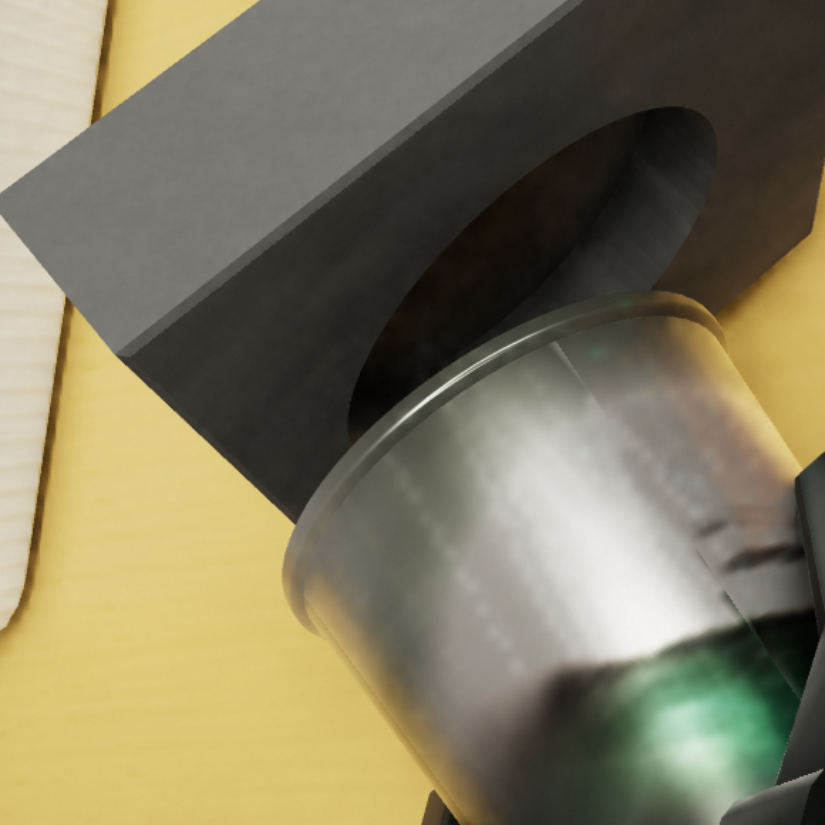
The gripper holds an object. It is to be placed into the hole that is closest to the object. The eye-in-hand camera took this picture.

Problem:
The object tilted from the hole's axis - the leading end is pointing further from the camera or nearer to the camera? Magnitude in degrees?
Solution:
9° further

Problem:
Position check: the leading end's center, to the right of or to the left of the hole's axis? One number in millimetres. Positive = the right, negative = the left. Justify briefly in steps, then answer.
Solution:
Leading end at (514, 474), hole at (542, 298)
Gap along the axis ≈ 18.6 mm
Pushed straight in, it lands at (428, 379)
Its miss has a component of 138.5 px to the left
Scale that way ≈ 7.09 px/mm
Offset = 138.5 / 7.09 = 19.5 mm
Final answer: -19.5

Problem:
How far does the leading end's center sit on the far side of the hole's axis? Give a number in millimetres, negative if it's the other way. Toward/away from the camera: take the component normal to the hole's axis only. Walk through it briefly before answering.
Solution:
Leading end at (514, 474), hole at (542, 298)
Gap along the axis ≈ 18.6 mm
Pushed straight in, it lands at (428, 379)
Its miss has a component of 17.7 px nearer to the camera
Scale that way ≈ 2.62 px/mm
Offset = 17.7 / 2.62 = 6.8 mm
Final answer: -6.8
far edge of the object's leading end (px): (583, 538)
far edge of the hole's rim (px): (586, 359)
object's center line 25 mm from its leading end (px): (616, 621)
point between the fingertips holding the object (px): (679, 657)
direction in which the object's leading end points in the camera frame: [-0.54, -0.71, 0.44]
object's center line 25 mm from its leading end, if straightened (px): (639, 611)
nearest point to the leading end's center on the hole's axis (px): (628, 387)
